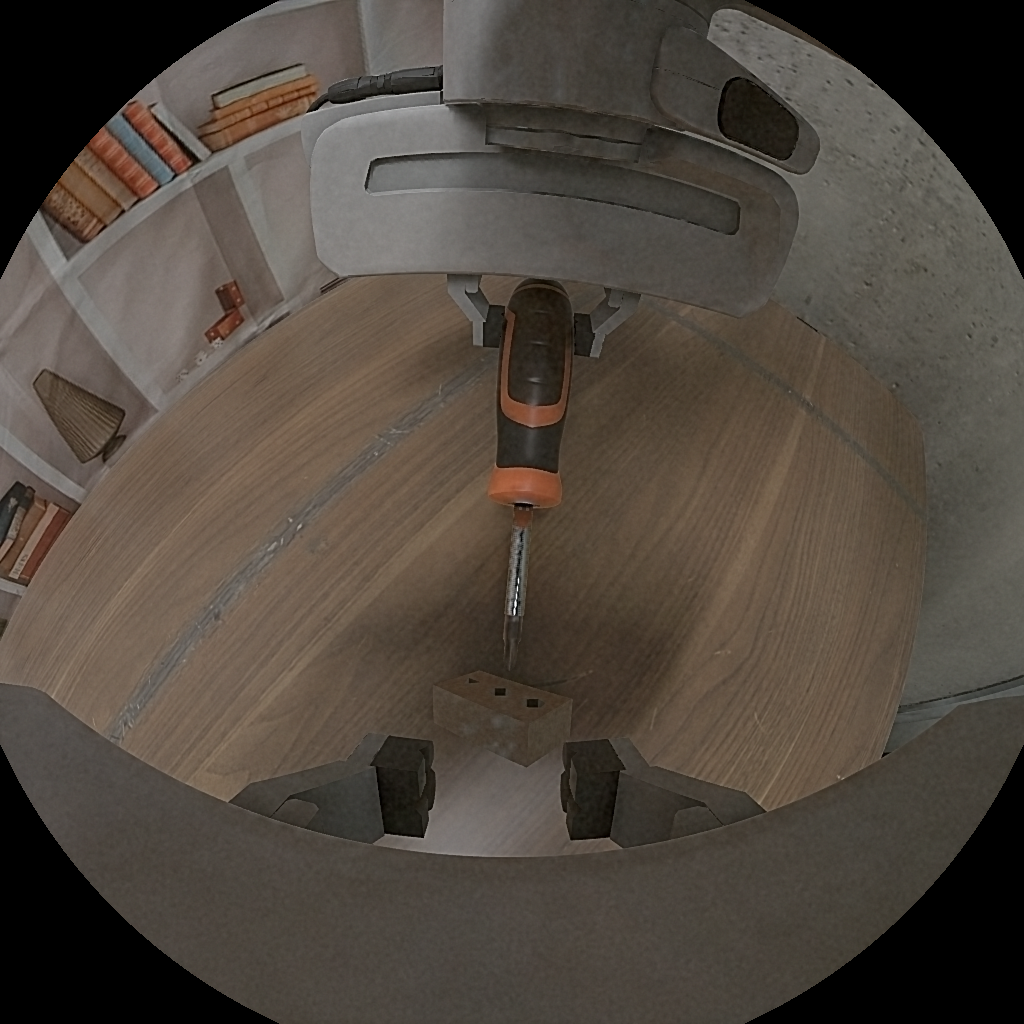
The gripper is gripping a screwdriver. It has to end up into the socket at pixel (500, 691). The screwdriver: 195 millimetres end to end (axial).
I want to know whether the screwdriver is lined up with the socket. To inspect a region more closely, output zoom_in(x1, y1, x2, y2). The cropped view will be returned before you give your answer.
zoom_in(450, 600, 580, 730)
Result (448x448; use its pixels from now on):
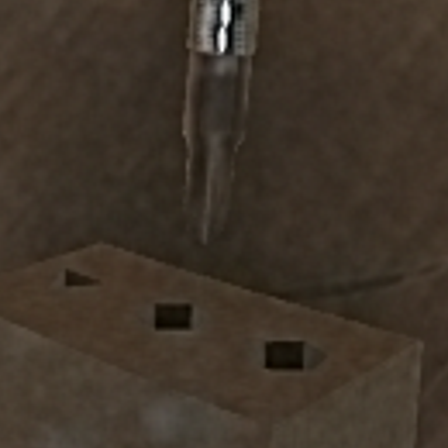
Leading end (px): [203, 241]
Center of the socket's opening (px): [173, 316]
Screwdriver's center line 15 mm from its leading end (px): [214, 125]
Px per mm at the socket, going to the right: 8.2
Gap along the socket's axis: 8.1 mm
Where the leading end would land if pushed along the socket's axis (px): [202, 300]
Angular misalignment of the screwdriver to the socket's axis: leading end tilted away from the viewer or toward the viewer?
Toward
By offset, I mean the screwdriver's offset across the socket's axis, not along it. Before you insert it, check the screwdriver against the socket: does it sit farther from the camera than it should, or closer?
Farther
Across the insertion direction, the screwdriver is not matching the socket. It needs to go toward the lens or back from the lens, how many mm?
Toward the lens, 5.7 mm.
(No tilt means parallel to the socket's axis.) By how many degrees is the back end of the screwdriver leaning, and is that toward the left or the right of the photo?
3.6°, toward the right.
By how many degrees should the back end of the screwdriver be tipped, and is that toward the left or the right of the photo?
3.6°, toward the left.
